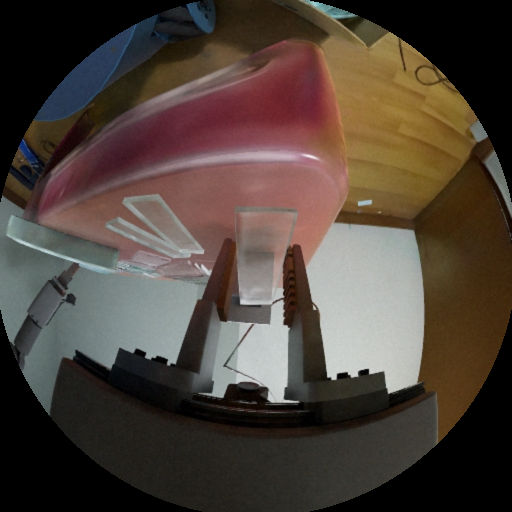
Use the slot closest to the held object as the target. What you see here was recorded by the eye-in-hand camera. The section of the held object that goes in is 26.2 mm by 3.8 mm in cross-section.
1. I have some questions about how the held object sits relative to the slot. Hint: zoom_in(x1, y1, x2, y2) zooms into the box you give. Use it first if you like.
zoom_in(190, 220, 370, 400)
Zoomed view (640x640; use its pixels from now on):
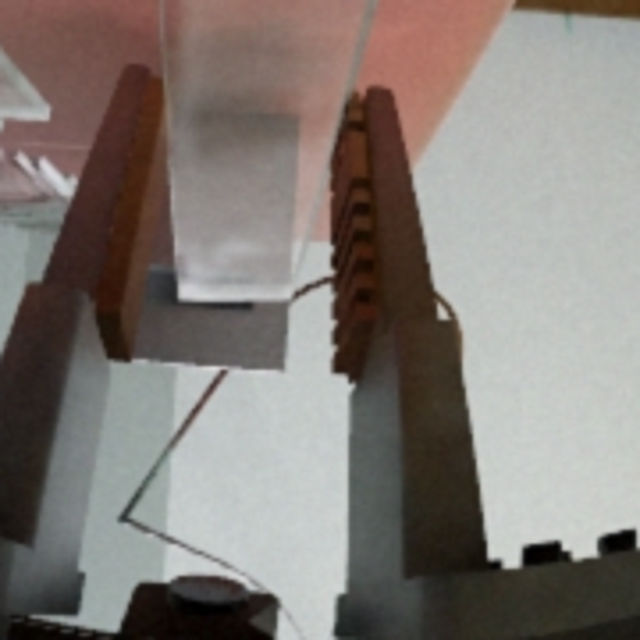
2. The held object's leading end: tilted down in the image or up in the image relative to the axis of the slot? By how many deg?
Down, 22 degrees
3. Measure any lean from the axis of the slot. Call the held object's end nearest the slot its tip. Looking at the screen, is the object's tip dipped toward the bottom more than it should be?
Yes
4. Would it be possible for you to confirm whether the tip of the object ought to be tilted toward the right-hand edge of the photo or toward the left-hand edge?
It ought to be tilted toward the right-hand edge.
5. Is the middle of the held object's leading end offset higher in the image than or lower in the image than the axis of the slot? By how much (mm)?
Lower, 2 mm
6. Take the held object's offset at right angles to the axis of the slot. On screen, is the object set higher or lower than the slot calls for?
lower
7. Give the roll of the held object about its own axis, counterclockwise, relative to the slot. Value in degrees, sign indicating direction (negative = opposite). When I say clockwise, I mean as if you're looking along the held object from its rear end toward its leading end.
+5
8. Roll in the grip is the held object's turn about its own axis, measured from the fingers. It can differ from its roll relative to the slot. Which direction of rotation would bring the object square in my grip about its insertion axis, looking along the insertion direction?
Clockwise
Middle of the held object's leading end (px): (235, 293)
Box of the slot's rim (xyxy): [121, 261, 256, 311]
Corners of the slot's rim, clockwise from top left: (124, 261), (256, 272), (253, 311), (121, 299)
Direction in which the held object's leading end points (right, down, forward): [-0.04, 0.62, 0.78]
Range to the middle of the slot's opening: 15.4 cm
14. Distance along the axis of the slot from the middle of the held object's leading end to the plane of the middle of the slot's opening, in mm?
Can't tell exactly from nearly end-on: roughly 1 to 17 mm. A look from the side would settle it.
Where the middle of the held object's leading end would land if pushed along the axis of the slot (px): (235, 293)
